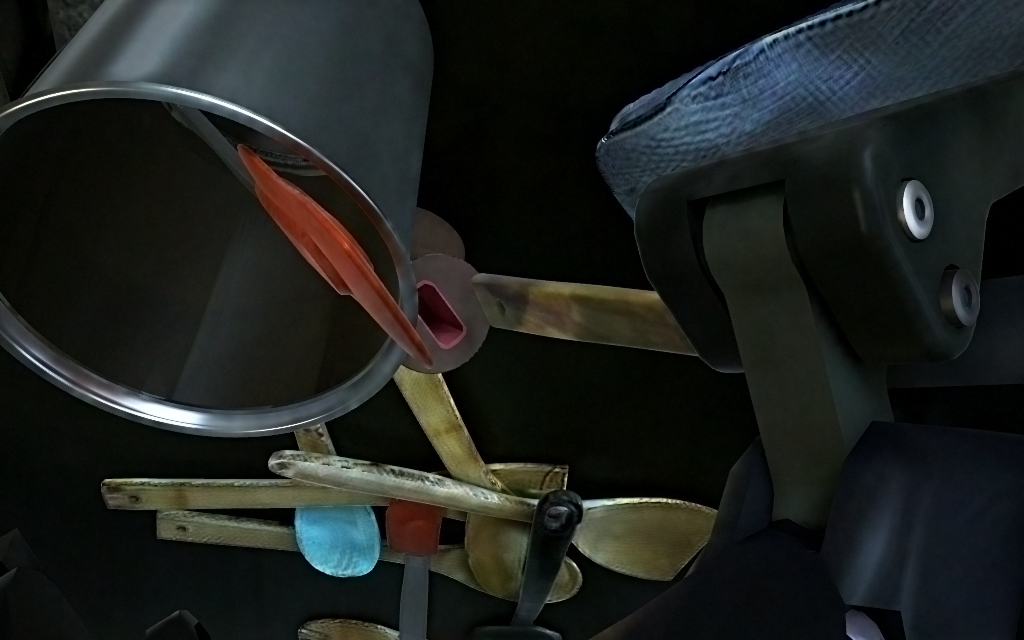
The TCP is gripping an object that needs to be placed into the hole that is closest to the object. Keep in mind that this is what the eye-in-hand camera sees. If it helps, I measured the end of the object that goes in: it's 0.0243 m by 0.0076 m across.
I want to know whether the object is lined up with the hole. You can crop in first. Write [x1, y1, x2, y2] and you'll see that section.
[350, 190, 640, 480]
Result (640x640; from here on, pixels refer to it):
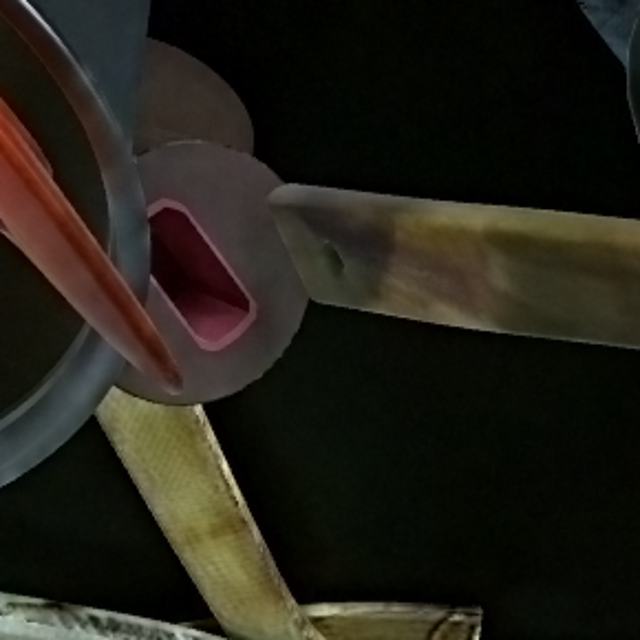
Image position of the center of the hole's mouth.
(191, 274)
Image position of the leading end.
(298, 242)
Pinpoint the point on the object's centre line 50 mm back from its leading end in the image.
(418, 256)
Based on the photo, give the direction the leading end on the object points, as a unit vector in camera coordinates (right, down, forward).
[-0.43, -0.07, 0.90]
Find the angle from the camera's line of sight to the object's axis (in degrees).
24°
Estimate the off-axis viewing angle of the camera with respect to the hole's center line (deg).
22°
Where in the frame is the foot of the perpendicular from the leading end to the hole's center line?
(232, 291)
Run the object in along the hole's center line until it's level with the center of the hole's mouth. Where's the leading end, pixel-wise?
(254, 228)
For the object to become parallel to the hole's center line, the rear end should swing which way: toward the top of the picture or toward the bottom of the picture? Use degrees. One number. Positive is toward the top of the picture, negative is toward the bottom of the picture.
-5
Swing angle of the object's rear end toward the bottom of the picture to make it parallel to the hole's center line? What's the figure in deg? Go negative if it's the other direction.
5
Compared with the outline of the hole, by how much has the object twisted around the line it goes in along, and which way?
Clockwise, 11°.
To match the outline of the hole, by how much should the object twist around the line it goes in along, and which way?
Anticlockwise, 11°.
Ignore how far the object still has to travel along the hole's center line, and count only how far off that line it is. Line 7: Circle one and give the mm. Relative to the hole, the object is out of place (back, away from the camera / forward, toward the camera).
Back, away from the camera, 10 mm
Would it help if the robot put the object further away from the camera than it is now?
No
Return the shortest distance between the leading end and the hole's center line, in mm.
16 mm
